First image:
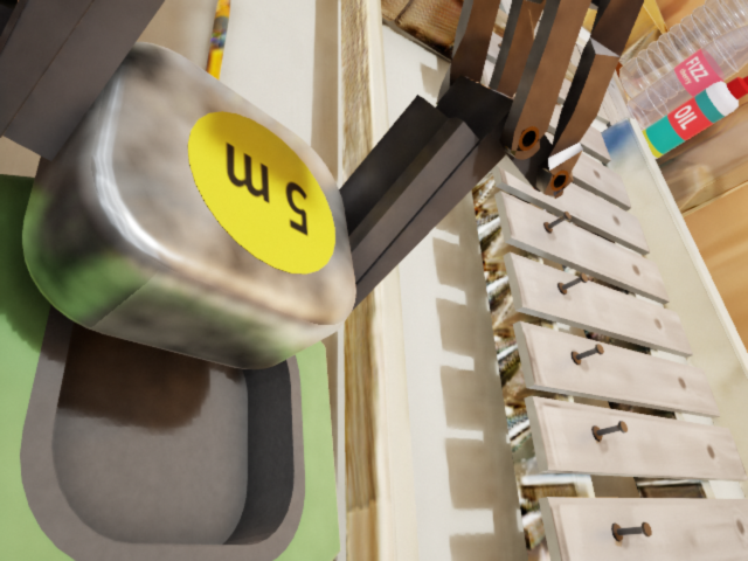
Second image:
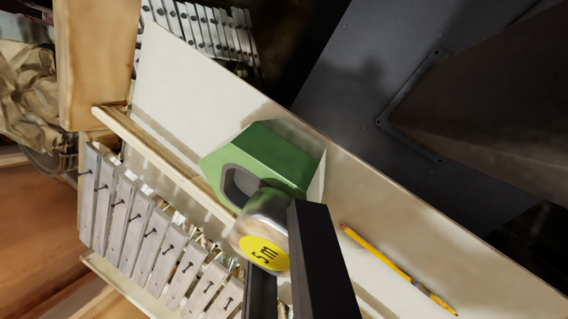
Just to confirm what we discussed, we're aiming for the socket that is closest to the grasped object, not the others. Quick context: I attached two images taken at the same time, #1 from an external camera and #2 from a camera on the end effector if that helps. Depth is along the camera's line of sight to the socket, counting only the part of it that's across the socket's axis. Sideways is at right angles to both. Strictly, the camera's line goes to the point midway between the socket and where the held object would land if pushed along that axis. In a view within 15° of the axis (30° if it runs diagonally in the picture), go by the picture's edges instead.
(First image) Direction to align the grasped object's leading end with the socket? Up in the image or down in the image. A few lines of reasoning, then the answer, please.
Leading end at (177, 246), socket at (202, 399)
Gap along the axis ≈ 9.0 mm
Pushed straight in, it lands at (149, 261)
Its miss has a component of 148.4 px up in the image
Scale that way ≈ 4.35 px/mm
Offset = 148.4 / 4.35 = 34.1 mm
Final answer: down

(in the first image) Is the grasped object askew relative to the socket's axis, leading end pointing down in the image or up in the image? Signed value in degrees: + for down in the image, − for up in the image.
8

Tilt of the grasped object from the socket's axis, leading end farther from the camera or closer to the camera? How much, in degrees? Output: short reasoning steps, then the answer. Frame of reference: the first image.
Leading end at (177, 246)
20 mm back along its center line: (232, 201)
If it were straight, that would be at (245, 211)
The difference has a component of 6.2 px closer to the camera
At about 2.73 px/mm, that's 6.2 / 2.73 = 2.3 mm
Its back end leans asin(2.3 / 20) = 7° that way, so its leading end points farther from the camera
Final answer: farther, 7°
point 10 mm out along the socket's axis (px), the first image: (235, 388)
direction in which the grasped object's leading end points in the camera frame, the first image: [-0.75, 0.44, 0.49]
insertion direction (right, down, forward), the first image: [-0.86, 0.35, 0.38]
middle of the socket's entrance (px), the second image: (251, 199)
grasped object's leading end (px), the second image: (280, 219)
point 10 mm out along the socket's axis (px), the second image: (245, 208)
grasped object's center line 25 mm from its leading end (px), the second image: (267, 249)
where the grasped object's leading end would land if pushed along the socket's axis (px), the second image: (285, 209)

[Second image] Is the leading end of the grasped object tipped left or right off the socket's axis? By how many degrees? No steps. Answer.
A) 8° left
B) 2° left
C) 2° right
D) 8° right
B

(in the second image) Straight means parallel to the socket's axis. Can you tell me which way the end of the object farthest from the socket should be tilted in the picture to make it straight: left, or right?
Left

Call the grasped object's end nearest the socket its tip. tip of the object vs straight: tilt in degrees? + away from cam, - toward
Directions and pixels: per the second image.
+10°

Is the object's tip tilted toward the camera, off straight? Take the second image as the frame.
No.
